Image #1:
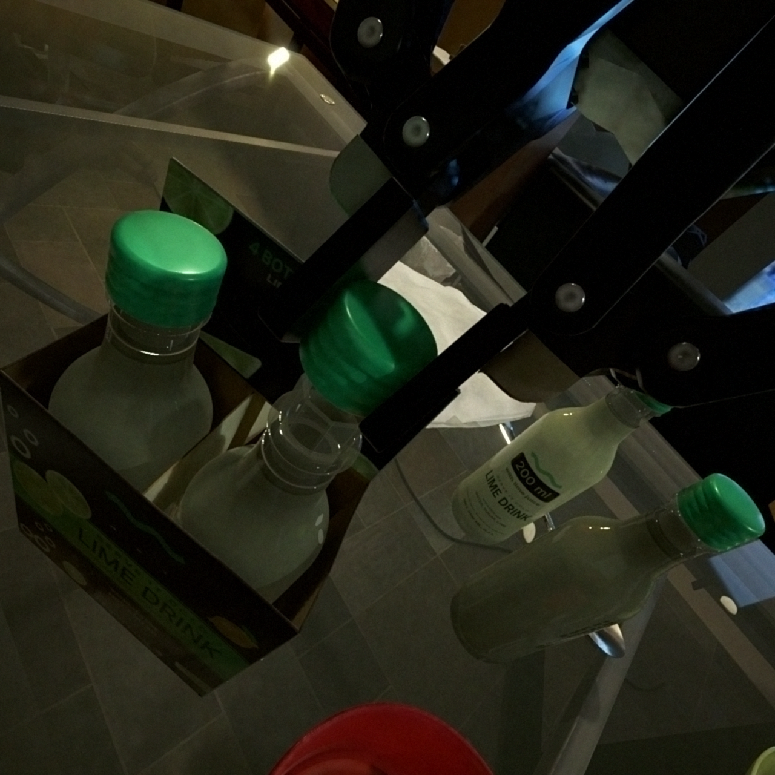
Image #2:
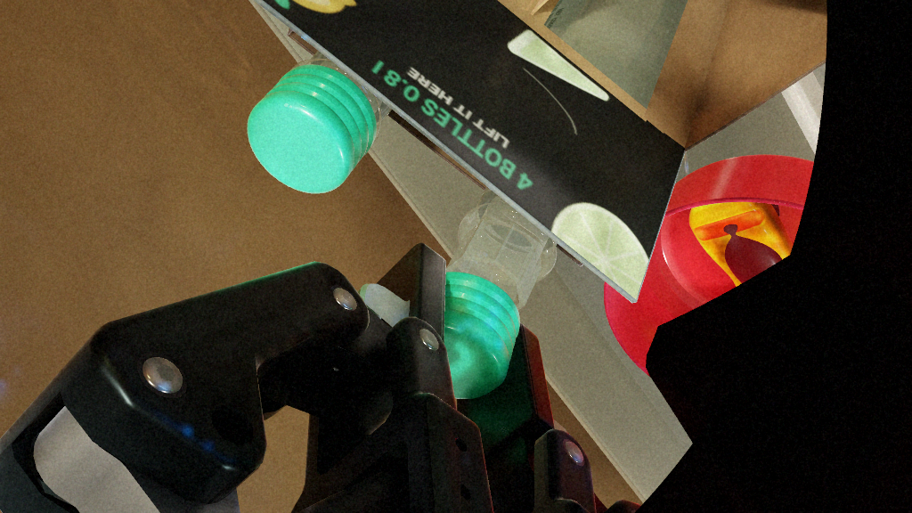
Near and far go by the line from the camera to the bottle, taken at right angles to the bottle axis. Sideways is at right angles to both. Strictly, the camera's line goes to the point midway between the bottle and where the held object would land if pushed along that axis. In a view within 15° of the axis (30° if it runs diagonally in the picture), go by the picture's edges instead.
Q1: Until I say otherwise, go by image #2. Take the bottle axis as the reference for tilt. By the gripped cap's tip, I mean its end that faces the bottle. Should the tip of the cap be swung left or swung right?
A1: It should be swung right.

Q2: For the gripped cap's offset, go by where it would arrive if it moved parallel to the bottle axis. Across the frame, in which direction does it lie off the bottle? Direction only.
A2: left

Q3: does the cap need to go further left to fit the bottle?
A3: no
